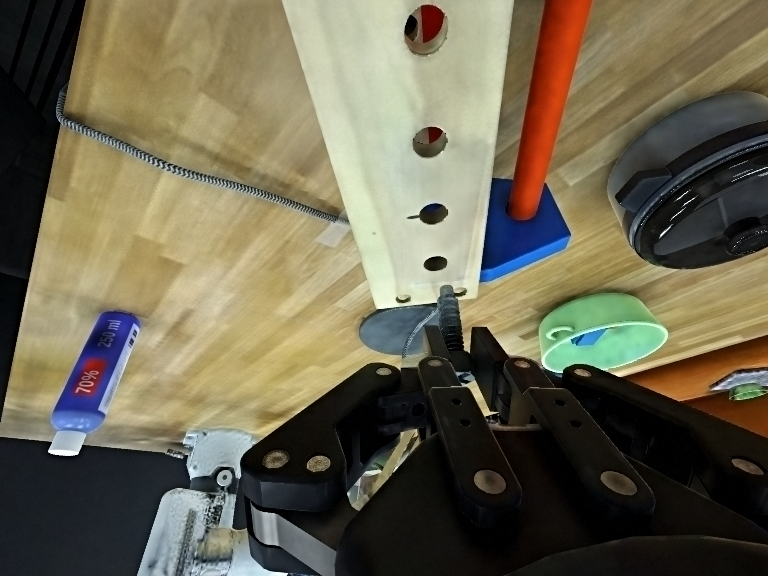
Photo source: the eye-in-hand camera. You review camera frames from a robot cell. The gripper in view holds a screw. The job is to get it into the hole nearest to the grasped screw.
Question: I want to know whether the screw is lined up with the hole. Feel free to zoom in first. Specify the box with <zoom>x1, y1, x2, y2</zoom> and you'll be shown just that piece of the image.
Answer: <zoom>380, 170, 560, 350</zoom>
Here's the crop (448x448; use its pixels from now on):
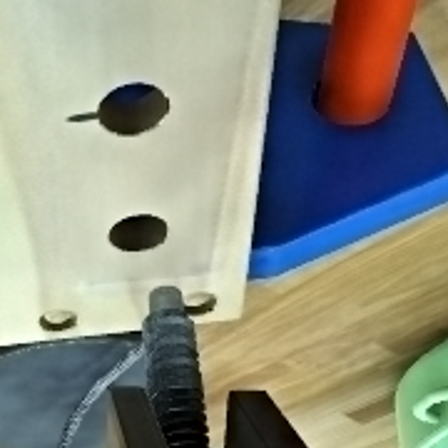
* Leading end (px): (164, 294)
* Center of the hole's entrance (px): (138, 234)
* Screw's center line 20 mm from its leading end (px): (173, 373)
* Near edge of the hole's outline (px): (135, 215)
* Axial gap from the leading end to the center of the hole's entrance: 22.2 mm
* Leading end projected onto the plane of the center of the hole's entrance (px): (151, 216)

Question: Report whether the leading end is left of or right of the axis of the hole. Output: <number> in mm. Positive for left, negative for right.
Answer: -3.6

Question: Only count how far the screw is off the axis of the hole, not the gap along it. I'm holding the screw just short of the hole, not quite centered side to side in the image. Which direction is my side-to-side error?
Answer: Rightward.

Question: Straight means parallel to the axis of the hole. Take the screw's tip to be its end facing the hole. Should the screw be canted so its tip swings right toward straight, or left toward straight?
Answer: Left

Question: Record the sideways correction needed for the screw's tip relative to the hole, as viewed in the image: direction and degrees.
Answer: Left, 3°

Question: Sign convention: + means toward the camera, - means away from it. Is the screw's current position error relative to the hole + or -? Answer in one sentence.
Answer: The error is +.
